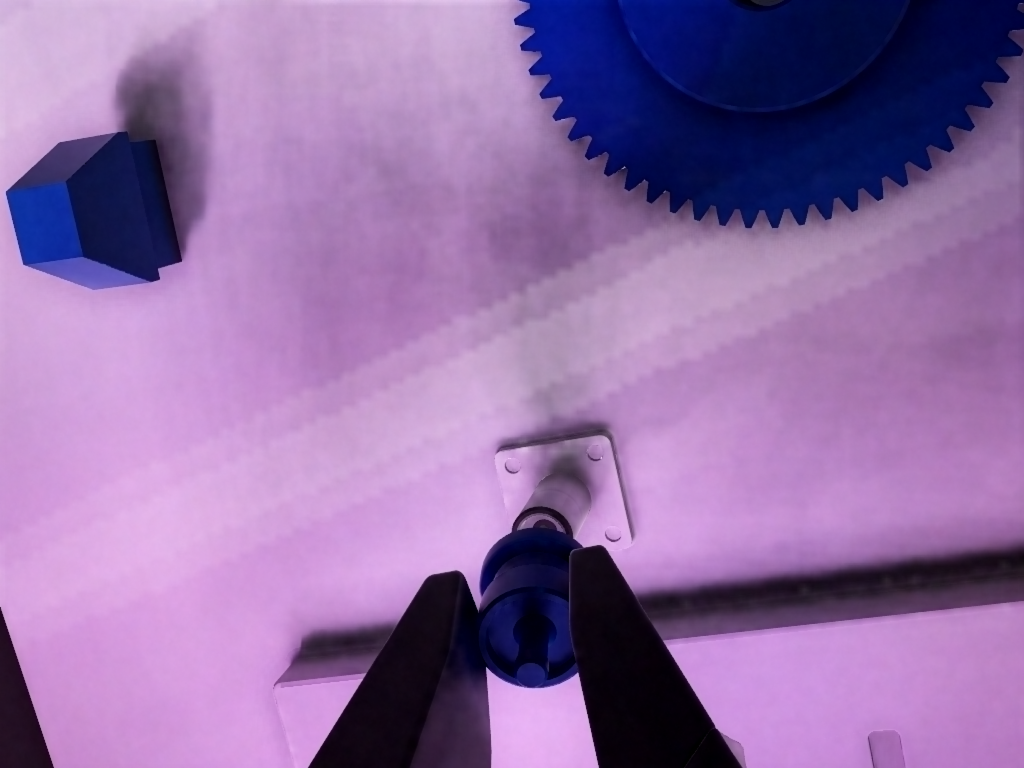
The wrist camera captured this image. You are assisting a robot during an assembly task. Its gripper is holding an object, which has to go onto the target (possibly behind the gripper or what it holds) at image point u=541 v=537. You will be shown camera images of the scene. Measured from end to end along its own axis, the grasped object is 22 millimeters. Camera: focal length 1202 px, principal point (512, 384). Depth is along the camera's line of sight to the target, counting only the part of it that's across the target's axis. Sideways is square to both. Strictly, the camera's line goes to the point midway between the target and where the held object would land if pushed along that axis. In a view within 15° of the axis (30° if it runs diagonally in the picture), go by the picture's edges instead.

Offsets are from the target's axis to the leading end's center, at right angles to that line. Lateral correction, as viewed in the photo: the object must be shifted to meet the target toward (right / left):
Left
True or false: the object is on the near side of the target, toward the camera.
False
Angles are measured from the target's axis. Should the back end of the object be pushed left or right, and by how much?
Left, 11°
